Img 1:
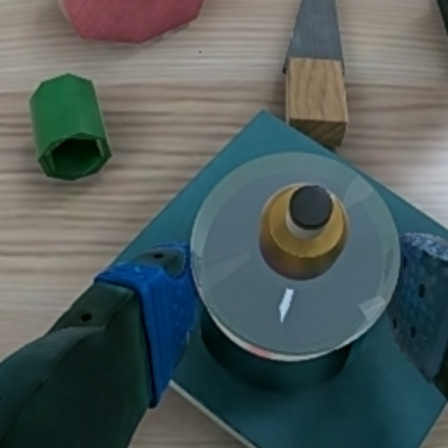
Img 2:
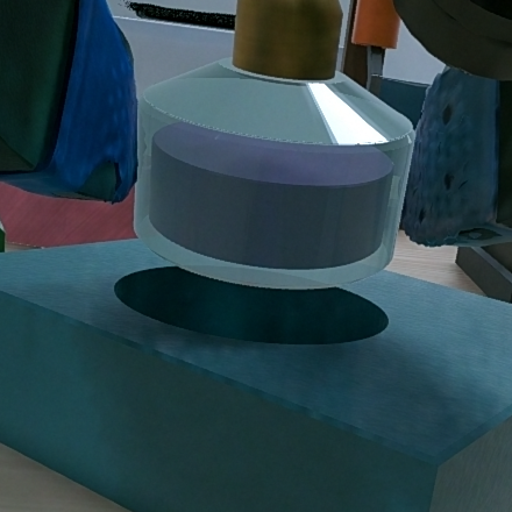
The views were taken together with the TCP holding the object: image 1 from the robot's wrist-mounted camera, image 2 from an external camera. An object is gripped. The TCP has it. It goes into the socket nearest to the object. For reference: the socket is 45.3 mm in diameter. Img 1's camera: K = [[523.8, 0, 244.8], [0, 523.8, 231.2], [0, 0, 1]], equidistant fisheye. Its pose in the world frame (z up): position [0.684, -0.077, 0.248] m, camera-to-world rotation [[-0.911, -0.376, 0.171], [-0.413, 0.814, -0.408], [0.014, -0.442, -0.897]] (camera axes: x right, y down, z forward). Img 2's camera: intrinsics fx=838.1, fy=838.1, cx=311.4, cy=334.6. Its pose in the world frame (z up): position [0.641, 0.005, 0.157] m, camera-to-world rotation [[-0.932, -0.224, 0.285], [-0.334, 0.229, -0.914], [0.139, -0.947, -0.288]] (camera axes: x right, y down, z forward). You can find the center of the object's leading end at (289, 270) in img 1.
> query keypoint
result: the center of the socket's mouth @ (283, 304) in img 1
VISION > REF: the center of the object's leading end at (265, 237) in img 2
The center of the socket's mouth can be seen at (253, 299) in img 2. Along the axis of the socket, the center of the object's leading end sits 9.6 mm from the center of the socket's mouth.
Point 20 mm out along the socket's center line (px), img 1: (290, 275)
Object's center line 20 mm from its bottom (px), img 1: (296, 249)
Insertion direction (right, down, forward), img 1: [-0.01, 0.44, 0.90]
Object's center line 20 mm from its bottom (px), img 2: (278, 119)
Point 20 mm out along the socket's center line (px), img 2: (268, 179)
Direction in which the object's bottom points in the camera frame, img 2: [-0.13, 0.89, 0.45]
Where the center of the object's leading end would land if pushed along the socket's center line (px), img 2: (258, 292)
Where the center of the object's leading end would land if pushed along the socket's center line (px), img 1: (286, 284)
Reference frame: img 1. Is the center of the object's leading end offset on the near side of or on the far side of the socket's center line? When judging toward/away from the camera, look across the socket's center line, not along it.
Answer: Far side
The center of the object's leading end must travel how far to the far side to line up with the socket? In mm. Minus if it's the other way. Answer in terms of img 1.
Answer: -5.5
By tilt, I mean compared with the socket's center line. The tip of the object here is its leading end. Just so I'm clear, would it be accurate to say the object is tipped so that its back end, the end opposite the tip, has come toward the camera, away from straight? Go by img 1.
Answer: Yes
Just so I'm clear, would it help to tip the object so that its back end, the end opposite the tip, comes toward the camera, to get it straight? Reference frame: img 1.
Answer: No
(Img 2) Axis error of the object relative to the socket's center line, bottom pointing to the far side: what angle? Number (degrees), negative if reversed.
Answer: 10
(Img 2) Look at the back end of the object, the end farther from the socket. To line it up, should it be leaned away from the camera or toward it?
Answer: Away
